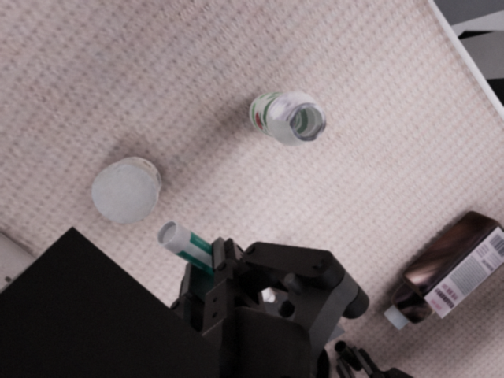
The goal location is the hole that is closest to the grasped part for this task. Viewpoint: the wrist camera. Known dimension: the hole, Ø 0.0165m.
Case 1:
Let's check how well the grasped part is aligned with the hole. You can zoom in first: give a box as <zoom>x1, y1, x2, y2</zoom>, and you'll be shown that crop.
<zoom>210, 250, 310, 350</zoom>
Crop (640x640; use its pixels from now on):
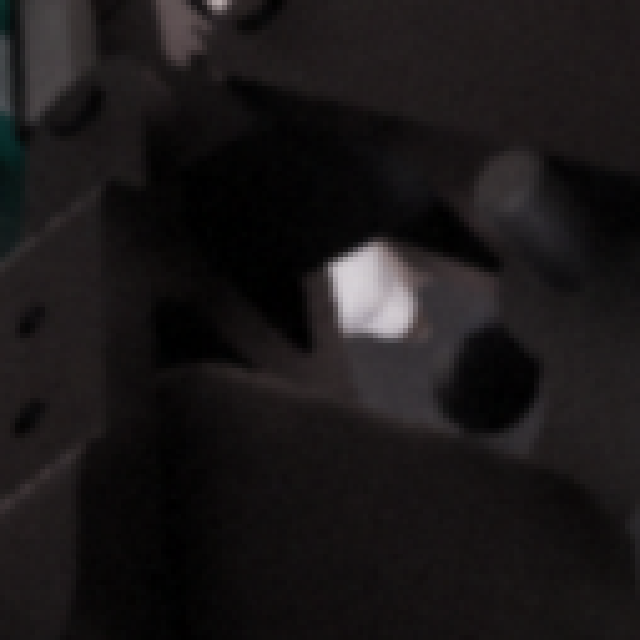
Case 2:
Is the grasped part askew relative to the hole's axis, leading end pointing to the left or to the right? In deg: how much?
right, 3°
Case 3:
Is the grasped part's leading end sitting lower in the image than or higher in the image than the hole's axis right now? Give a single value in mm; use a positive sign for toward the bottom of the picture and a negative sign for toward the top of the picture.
0
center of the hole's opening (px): (486, 373)
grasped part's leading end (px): (423, 330)
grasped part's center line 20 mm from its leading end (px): (345, 281)
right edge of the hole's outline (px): (541, 363)
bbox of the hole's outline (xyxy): [432, 312, 542, 436]
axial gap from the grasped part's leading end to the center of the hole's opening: 21 mm
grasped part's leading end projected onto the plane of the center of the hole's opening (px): (490, 375)
